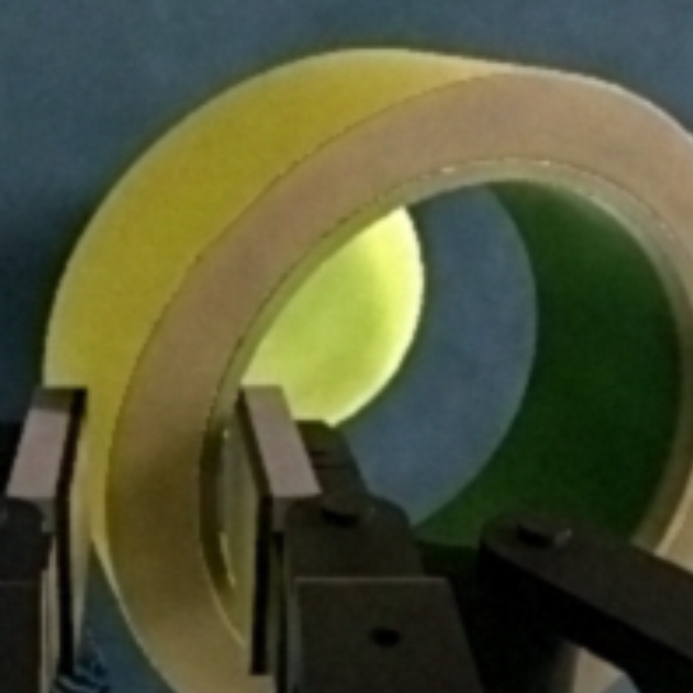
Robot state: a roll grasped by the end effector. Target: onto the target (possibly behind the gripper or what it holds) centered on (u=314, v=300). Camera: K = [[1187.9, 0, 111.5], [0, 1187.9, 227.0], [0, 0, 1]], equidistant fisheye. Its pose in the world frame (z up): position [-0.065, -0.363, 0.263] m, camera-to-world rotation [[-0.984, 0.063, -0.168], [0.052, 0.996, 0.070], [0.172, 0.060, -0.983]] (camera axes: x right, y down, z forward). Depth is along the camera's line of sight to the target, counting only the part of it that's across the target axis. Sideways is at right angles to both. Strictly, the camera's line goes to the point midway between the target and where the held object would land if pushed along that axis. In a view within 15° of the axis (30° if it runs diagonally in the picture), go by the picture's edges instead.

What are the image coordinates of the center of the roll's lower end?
(347, 351)
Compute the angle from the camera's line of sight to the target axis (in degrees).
21
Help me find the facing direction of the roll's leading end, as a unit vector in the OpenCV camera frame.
[-0.20, -0.19, 0.96]
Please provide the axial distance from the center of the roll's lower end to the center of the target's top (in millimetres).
11.2
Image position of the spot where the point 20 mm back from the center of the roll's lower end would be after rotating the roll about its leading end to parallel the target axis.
(394, 372)
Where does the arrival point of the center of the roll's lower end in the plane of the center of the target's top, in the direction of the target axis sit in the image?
(325, 342)
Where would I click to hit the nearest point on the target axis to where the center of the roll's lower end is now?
(336, 308)
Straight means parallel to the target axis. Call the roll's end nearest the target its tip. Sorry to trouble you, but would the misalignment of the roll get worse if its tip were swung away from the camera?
No
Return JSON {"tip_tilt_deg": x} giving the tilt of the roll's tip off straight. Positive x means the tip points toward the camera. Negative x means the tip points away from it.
{"tip_tilt_deg": 5}
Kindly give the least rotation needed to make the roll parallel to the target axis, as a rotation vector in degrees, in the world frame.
[8, 1, 0]
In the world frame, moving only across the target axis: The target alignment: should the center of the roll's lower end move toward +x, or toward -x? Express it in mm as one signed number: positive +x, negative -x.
1.8
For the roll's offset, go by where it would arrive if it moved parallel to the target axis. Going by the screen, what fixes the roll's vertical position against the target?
Bring it higher
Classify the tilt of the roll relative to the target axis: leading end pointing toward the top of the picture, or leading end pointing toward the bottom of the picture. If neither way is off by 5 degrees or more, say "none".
up
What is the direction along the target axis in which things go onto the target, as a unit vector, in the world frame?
[0.00, 0.00, -1.00]
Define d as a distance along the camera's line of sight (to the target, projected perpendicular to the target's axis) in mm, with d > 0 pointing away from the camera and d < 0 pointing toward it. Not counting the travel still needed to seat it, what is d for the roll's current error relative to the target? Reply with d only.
4.9
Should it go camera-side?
Yes.
